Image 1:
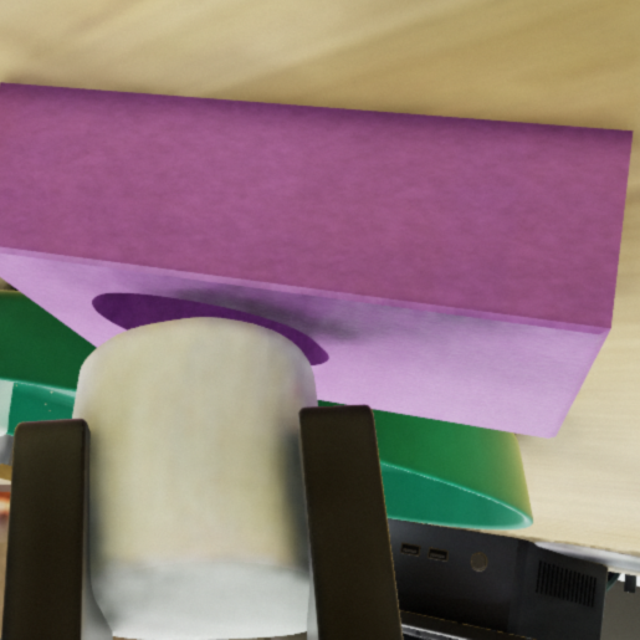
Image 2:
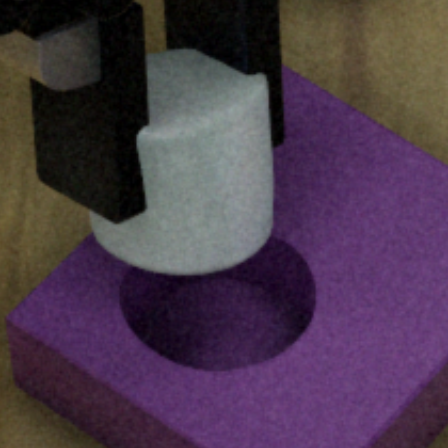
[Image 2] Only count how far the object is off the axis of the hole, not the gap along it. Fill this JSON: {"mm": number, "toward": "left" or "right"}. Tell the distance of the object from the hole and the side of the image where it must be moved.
{"mm": 4.9, "toward": "right"}

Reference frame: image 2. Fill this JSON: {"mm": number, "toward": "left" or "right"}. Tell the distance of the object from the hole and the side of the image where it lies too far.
{"mm": 4.9, "toward": "left"}

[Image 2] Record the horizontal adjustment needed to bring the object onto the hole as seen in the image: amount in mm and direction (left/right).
4.9 mm right

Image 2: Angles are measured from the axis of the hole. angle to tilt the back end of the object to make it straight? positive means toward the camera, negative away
+22°

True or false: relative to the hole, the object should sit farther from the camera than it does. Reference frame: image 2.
False

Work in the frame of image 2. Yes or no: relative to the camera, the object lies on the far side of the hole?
Yes

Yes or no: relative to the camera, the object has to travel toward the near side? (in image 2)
Yes
